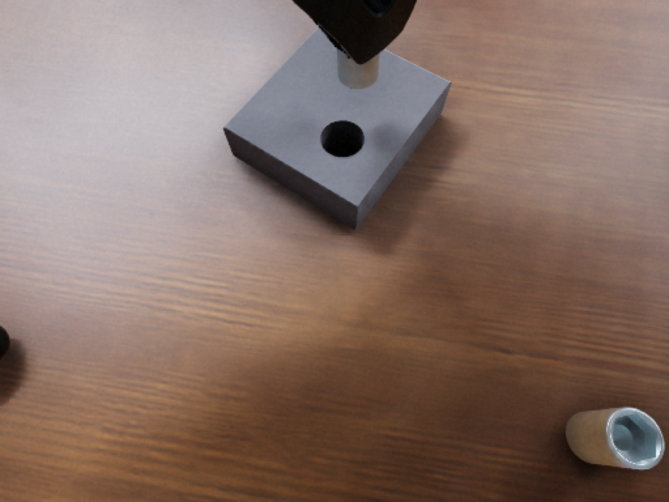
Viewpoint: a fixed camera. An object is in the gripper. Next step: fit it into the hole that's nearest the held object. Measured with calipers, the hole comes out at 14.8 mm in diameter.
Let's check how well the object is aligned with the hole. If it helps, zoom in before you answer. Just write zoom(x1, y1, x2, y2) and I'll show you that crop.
zoom(280, 30, 430, 180)
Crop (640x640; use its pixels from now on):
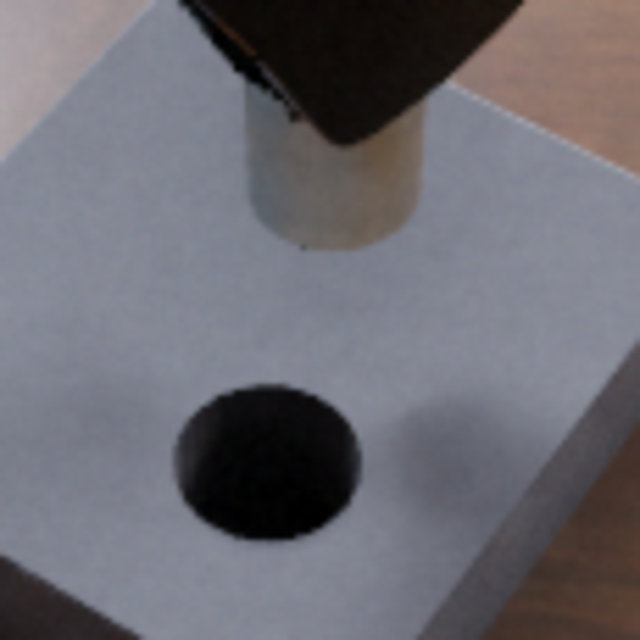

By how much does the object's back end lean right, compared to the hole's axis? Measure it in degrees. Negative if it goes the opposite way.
-2

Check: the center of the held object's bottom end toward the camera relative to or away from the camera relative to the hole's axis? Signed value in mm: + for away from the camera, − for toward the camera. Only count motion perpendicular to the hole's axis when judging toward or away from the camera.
11.3

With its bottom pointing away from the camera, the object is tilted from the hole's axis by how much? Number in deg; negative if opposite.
-4
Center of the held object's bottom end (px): (333, 193)
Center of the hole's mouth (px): (267, 461)
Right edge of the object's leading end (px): (420, 194)
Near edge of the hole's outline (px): (263, 542)
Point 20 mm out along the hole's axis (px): (270, 280)
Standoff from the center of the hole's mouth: 16.4 mm
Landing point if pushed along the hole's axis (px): (324, 346)
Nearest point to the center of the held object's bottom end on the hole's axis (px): (270, 317)
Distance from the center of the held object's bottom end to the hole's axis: 12.1 mm
